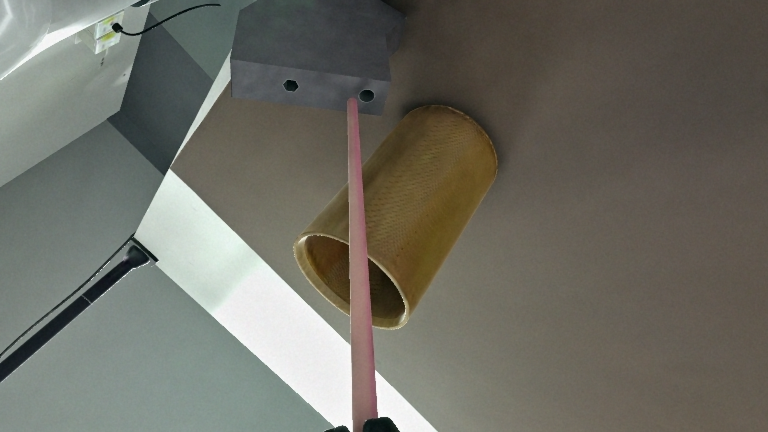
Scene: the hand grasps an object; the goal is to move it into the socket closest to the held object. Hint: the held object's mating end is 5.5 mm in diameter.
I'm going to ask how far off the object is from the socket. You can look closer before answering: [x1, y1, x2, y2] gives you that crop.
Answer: [280, 50, 380, 150]
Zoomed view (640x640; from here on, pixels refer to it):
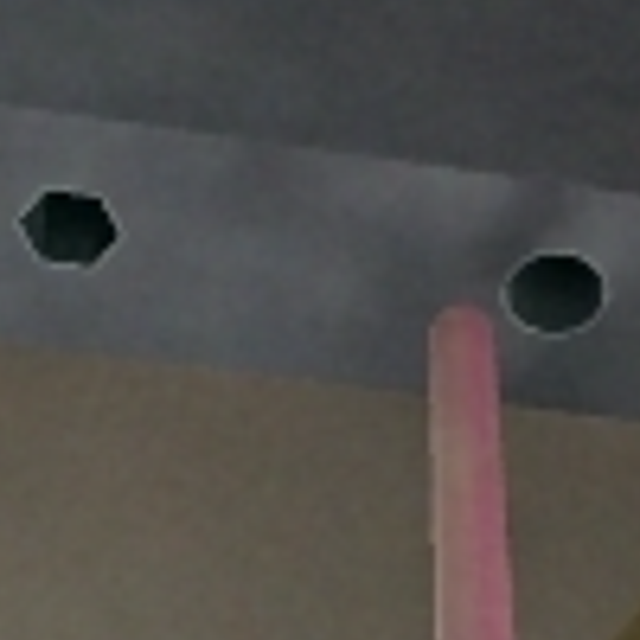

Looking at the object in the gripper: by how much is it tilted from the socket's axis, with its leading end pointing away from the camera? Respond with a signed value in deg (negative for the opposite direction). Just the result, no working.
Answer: 11

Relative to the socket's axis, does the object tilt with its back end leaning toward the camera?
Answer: yes

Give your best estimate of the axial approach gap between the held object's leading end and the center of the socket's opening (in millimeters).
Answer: 3.8 mm

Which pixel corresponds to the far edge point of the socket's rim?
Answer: (557, 332)

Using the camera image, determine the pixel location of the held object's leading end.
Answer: (461, 324)

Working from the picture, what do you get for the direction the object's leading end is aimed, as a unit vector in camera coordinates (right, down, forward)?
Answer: [-0.07, -0.68, 0.73]

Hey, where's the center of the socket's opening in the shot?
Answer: (555, 293)

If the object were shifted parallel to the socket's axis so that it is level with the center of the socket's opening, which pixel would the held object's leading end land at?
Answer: (460, 295)

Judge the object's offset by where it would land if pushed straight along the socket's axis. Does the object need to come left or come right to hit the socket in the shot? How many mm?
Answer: Right, 8.1 mm

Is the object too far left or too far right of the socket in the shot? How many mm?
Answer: Left, 8.1 mm
